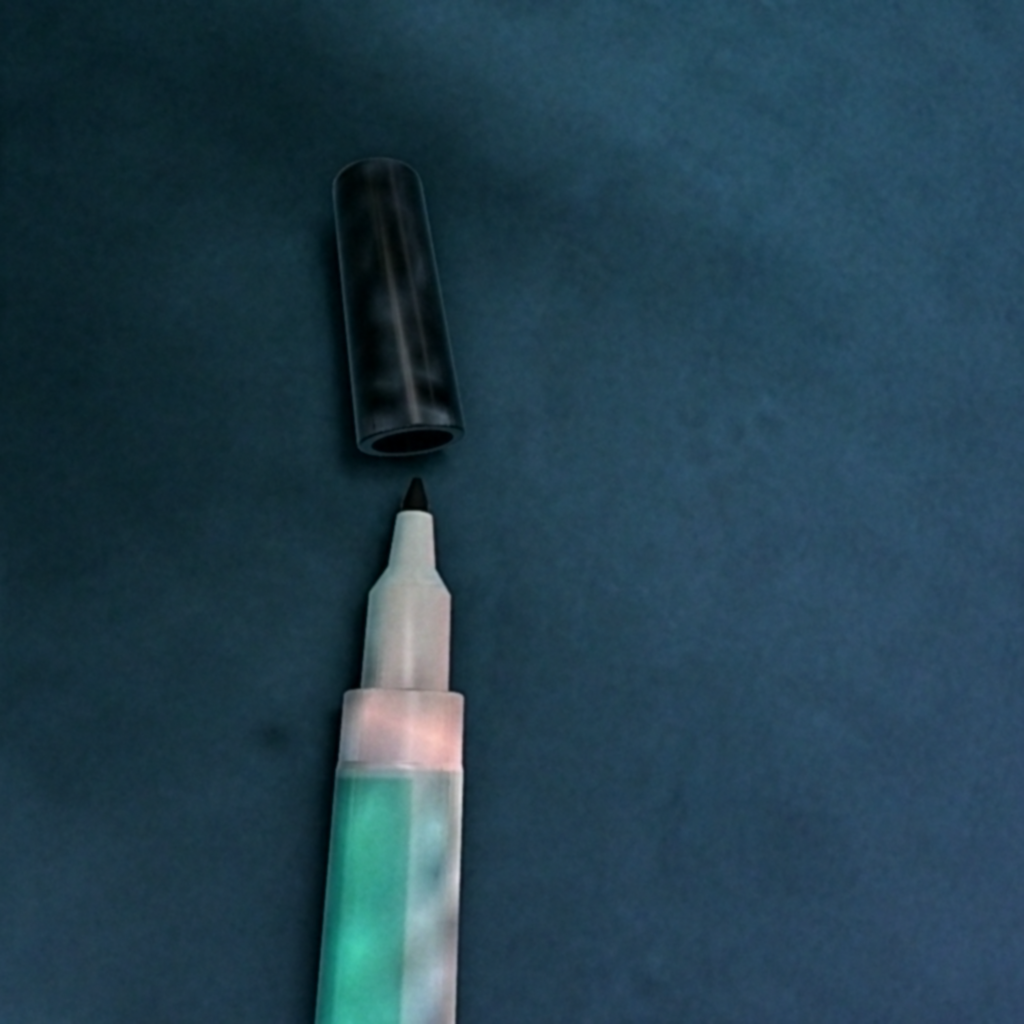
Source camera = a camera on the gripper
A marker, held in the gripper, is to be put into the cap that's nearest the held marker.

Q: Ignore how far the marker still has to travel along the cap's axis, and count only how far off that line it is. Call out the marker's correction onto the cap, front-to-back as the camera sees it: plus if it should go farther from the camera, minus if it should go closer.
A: -2.3 mm
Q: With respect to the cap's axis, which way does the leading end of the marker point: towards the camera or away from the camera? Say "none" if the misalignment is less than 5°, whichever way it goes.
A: Away
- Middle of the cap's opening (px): [412, 441]
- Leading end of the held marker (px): [416, 479]
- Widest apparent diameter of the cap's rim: 83 px
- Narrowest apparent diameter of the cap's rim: 22 px
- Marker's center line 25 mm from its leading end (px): [407, 643]
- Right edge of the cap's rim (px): [453, 436]
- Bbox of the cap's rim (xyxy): [371, 429, 453, 453]
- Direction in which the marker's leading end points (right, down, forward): [0.01, -0.94, 0.33]
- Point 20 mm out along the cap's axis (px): [431, 573]
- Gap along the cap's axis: 5.3 mm
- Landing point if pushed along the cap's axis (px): [412, 445]
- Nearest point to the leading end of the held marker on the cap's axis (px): [417, 476]
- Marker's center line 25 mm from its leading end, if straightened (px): [439, 643]
